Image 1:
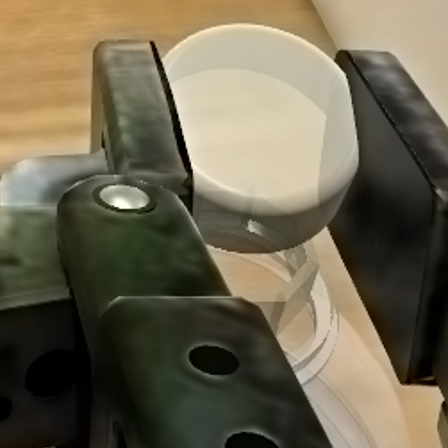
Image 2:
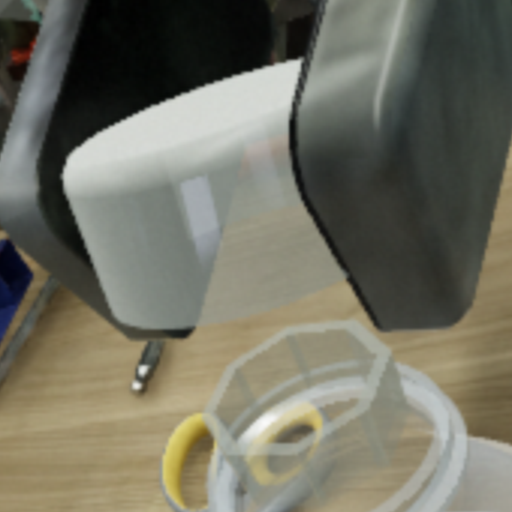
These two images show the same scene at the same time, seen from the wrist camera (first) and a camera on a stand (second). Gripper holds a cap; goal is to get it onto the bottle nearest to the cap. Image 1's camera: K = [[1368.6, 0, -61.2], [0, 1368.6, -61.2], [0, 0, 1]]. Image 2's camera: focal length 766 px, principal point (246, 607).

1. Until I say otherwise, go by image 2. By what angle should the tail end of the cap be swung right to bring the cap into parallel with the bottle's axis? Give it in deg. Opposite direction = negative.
-9

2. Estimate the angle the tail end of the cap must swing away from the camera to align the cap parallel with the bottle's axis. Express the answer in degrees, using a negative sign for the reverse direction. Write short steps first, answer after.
If it were straight, the cap would be seen about 63° from end-on
It's seen about 73° from end-on
Its tail end leans 73 - 63 = 10° away from the camera, so its leading end points towards the camera
=> -10

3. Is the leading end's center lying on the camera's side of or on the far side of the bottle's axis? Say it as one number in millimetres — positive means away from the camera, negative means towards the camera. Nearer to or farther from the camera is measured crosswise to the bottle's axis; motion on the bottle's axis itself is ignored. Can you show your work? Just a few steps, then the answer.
Image 2: leading end at (251, 258), bottle at (292, 384)
Image 1: leading end at (240, 157), bottle at (239, 240)
Let g be the gap along the axis, d the offset away from image 2's camera, and s the offset to the right in image 2
s ≈ 1.2 mm
In image 2 it looks 10.8 mm out along the axis: 0.81 g + 0.58 d - 0.01 s = 10.8
In image 1 it looks 9.6 mm out along the axis: 0.65 g - 0.42 d - 0.63 s = 9.6
Solving: g = 14.7 mm, d = -1.9 mm
=> -1.9

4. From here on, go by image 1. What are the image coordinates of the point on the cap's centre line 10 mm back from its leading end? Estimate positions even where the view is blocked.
(255, 114)

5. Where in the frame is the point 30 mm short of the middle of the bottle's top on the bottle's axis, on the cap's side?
(281, 70)

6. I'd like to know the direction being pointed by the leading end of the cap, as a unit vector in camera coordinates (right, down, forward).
[0.01, 0.62, 0.79]

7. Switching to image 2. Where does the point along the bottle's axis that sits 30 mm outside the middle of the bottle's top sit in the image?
(148, 65)

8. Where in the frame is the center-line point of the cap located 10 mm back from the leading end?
(216, 126)

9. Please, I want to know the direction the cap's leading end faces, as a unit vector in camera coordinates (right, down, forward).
[0.27, 0.72, 0.64]

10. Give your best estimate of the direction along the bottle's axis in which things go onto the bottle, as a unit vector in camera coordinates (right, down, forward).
[0.39, 0.55, 0.74]

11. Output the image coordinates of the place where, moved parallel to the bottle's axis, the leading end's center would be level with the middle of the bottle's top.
(308, 389)

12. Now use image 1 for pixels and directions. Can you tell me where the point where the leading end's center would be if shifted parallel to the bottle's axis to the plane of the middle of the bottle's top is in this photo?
(222, 234)
